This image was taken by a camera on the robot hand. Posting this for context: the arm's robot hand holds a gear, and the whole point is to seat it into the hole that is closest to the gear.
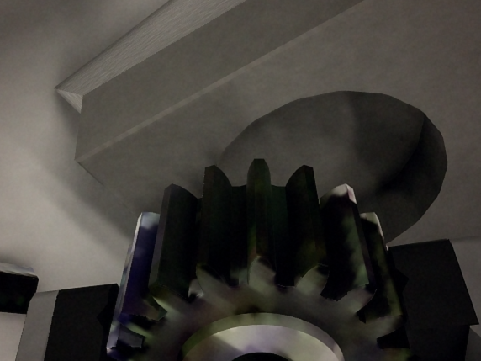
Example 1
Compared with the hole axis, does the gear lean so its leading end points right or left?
Right
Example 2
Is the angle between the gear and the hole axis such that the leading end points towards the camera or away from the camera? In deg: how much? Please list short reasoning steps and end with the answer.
Leading end at (256, 264)
20 mm back along its center line: (259, 346)
If it were straight, that would be at (271, 356)
The difference has a component of 10.1 px towards the camera
At about 3.13 px/mm, that's 10.1 / 3.13 = 3.2 mm
Its rear end leans asin(3.2 / 20) = 9° that way, so its leading end points away from the camera
Final answer: Away, 9°
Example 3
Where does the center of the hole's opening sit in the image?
(327, 188)
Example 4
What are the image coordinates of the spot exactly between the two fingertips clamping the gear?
(253, 277)
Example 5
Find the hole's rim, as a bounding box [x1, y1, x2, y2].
[209, 91, 446, 263]
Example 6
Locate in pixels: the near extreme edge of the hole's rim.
(312, 95)
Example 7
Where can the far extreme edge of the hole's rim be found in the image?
(339, 260)
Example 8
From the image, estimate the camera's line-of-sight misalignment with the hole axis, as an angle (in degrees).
47°
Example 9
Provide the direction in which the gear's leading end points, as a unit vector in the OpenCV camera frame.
[0.02, -0.56, 0.83]
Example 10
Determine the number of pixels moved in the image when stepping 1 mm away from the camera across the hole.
3.1
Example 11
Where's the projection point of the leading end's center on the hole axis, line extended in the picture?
(348, 256)
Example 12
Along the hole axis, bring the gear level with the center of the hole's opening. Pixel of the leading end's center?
(246, 195)
